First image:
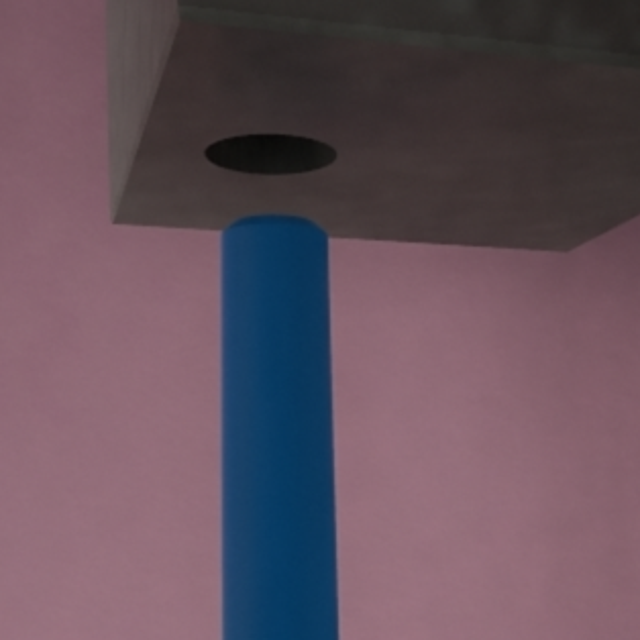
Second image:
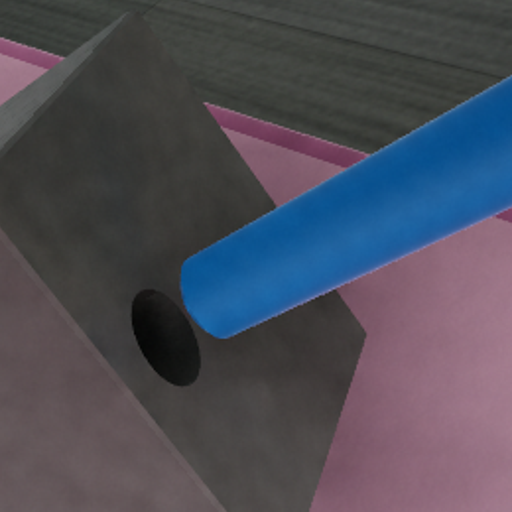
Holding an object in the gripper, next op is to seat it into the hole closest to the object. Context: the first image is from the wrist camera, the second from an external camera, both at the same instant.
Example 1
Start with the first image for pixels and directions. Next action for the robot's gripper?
Move the object 1.5 mm to the far side. Then push it straight in.
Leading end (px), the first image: (274, 224)
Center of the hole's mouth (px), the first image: (271, 155)
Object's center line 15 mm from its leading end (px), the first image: (277, 435)
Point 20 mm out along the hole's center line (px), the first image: (273, 432)
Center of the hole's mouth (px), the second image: (166, 337)
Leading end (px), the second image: (201, 301)
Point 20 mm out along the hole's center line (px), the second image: (352, 240)
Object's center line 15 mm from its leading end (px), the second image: (347, 227)
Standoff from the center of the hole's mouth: 5.3 mm
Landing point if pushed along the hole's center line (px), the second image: (156, 325)
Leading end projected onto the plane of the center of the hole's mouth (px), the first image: (273, 148)

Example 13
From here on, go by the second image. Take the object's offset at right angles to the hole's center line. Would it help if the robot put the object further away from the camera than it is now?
Yes

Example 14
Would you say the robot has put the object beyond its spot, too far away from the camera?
No

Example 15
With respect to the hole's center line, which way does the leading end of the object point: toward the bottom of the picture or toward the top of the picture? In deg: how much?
1 degree up

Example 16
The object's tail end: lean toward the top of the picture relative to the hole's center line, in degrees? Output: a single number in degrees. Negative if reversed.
-1
